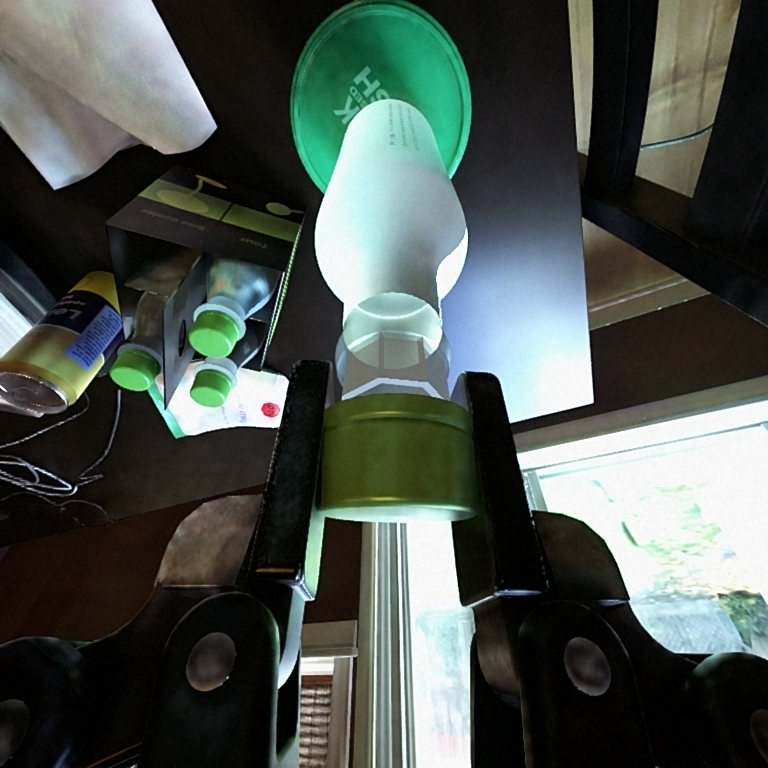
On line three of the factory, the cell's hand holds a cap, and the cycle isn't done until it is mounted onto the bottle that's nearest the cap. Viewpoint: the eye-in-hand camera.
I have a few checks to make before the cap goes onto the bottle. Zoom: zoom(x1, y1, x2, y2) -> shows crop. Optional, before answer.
zoom(260, 300, 520, 560)
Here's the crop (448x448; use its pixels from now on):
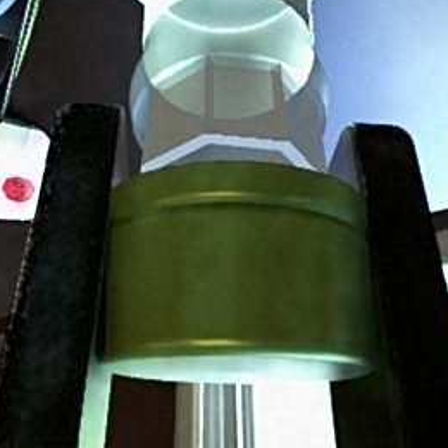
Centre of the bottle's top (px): x=230, y=198
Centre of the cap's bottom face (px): x=233, y=212
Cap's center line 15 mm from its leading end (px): x=232, y=361
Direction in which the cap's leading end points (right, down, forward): [0.02, -0.90, 0.43]
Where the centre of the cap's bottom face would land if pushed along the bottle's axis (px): x=233, y=183
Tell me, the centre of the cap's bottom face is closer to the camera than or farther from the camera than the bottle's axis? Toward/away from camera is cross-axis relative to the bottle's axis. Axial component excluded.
Closer
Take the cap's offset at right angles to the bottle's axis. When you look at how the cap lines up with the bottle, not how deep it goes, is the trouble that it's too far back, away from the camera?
No
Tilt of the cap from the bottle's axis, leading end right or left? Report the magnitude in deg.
Right, 1 degree
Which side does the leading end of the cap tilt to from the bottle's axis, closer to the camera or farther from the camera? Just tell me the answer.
Closer
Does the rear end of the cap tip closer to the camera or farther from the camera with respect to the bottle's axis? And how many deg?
Farther, 16 degrees
